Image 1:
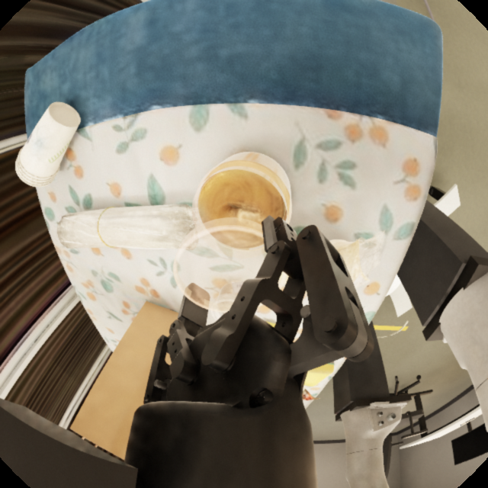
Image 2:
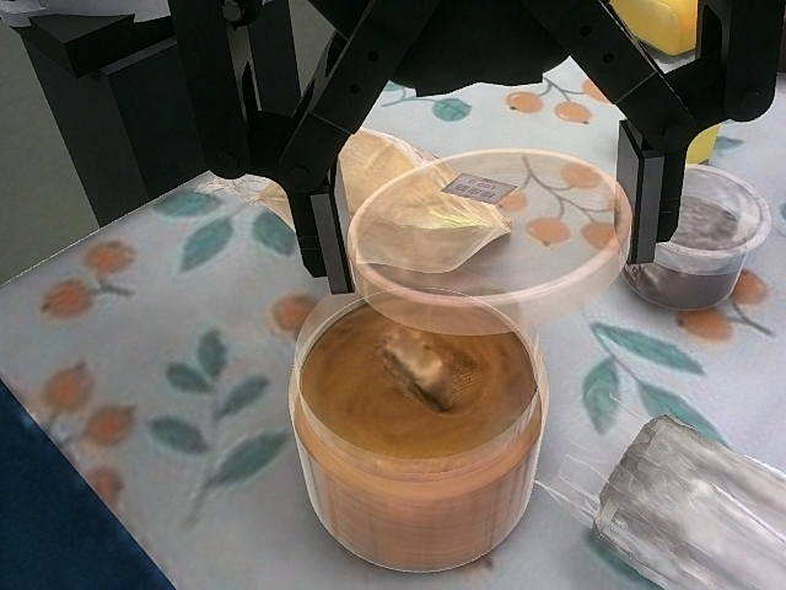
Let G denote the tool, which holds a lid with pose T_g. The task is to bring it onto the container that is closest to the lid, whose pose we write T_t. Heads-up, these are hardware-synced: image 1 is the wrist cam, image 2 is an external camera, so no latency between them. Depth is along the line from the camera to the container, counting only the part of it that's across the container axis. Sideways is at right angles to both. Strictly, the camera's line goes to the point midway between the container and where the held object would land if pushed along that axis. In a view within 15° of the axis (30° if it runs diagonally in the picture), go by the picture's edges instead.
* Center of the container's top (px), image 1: [239, 211]
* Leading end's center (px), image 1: [230, 267]
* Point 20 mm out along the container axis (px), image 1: [234, 221]
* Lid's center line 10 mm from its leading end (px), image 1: [231, 276]
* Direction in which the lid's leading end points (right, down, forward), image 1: [-0.05, -0.54, 0.84]
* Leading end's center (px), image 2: [486, 244]
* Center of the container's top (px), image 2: [416, 373]
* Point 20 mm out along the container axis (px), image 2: [415, 332]
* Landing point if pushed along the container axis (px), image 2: [480, 320]
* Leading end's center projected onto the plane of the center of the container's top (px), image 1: [239, 243]
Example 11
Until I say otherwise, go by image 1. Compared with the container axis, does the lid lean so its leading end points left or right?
Left
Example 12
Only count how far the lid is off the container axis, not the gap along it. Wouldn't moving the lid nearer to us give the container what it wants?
Yes
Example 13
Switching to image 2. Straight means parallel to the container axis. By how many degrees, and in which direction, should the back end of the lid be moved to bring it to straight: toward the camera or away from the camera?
9°, toward the camera
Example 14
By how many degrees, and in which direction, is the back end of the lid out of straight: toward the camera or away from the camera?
9°, away from the camera
